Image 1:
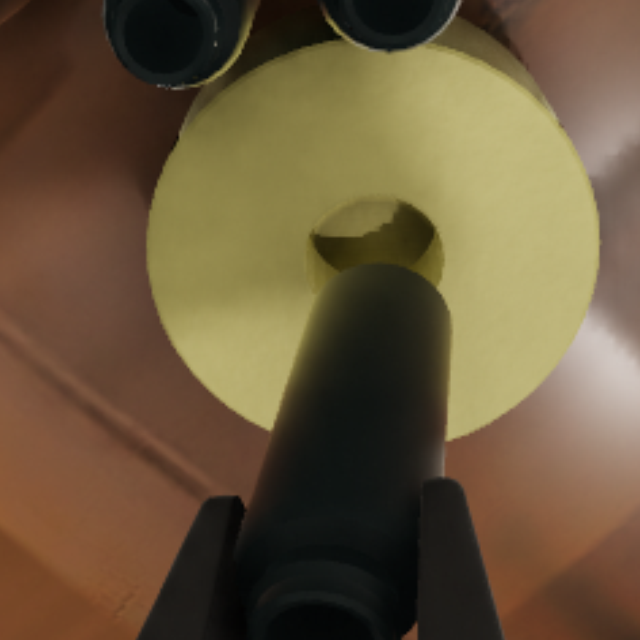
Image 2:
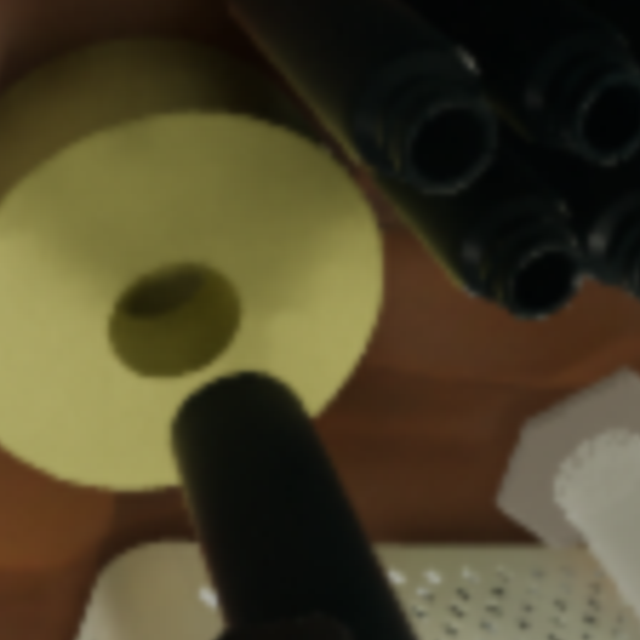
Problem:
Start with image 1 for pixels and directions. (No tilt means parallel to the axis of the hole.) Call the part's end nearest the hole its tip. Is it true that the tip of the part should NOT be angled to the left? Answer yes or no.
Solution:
no
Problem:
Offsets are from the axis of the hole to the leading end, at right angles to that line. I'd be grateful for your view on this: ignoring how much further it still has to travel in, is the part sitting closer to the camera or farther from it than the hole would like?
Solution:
closer
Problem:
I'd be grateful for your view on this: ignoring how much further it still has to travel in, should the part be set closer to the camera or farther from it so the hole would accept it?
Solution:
farther
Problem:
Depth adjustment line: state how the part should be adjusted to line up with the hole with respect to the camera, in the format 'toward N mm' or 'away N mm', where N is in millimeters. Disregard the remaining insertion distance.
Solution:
away 2 mm
